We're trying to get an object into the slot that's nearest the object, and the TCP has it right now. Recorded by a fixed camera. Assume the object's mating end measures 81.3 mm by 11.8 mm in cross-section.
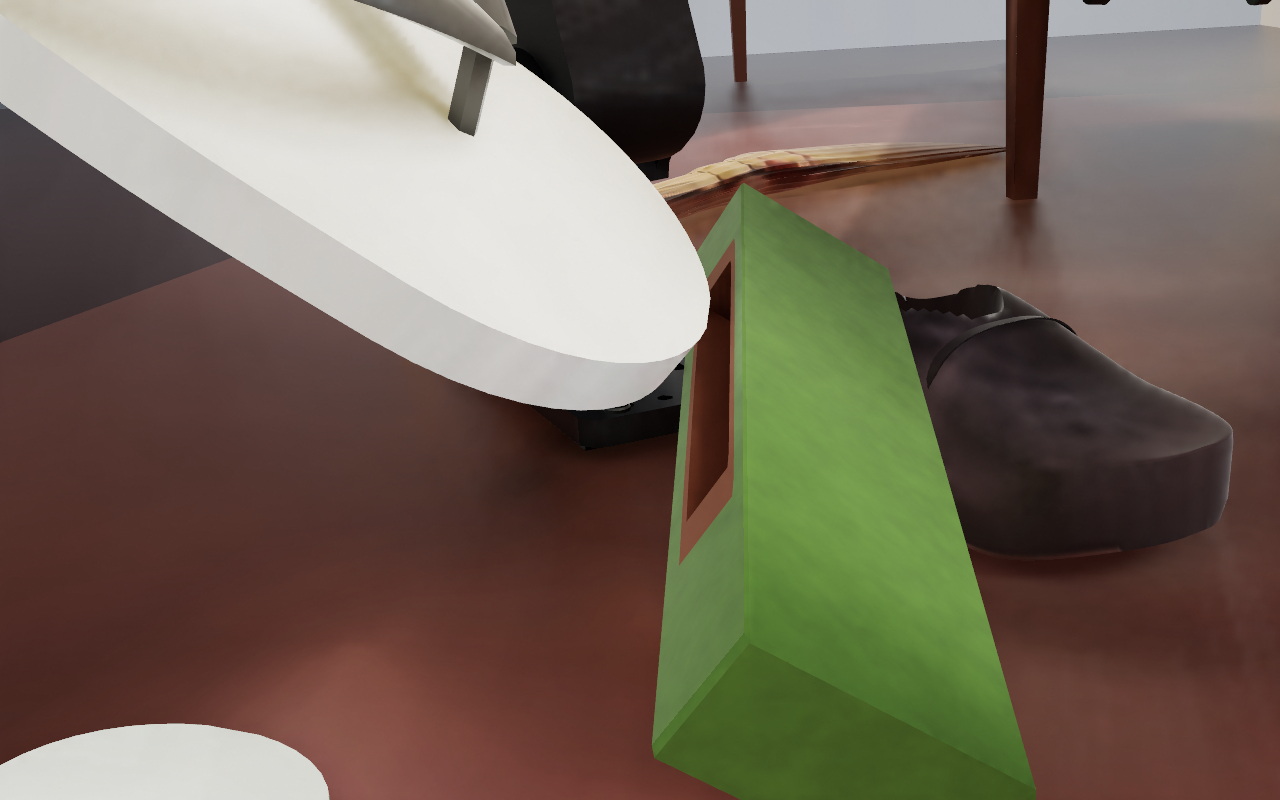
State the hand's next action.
Tilt the object's back end 3 degrees toward the bottom of the picture and 3 degrees to the far side, pivoting on its leading end. Twist it 4 degrees counterclockwise, as seen from its back end. Shift the object 4.8 mm toward the bottom of the picture and 8.3 mm to the near side. Then slide it straight in.

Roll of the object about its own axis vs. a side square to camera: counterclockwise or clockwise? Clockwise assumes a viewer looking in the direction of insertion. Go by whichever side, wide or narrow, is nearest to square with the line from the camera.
Clockwise
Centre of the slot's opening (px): [711, 371]
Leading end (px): [692, 330]
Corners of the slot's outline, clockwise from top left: [731, 258], [728, 465], [685, 524], [699, 305]
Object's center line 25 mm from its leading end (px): [580, 258]
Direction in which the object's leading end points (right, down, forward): [0.82, 0.51, 0.24]
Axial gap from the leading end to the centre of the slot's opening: 5.2 mm
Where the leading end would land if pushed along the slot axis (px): [715, 343]
